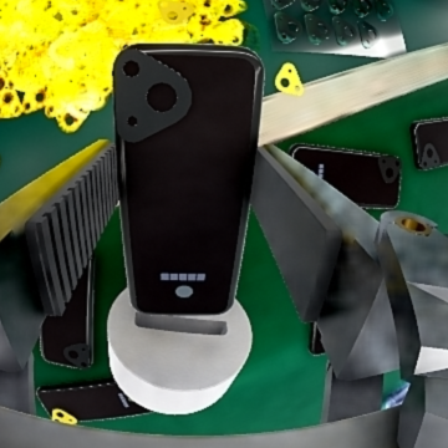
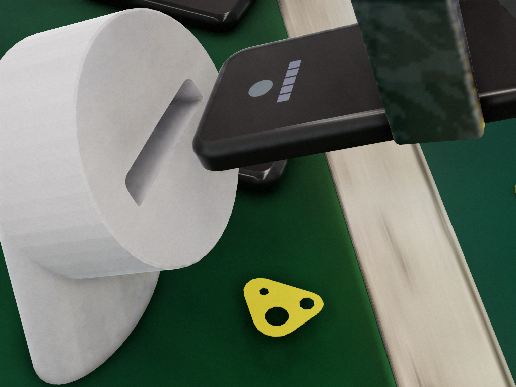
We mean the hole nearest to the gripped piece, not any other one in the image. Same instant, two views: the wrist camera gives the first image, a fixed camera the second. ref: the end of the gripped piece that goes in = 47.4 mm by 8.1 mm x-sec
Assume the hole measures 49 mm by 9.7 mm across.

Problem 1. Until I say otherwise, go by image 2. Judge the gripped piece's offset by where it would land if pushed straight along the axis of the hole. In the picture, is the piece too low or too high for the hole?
It's too high in the picture.

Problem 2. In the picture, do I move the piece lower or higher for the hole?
Move it lower in the picture.

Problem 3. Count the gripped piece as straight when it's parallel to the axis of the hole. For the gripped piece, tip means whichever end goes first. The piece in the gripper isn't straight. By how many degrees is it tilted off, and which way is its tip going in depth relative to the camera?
8°, tip toward the camera

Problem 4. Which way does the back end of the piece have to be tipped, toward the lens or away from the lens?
Toward the lens

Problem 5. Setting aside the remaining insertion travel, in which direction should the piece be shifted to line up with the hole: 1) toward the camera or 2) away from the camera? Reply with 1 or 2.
2

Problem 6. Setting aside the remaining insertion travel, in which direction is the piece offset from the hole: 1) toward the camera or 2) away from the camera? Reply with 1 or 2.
1

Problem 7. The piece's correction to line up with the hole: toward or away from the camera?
Away

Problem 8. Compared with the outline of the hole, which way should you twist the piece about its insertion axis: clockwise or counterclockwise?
Twist it clockwise.
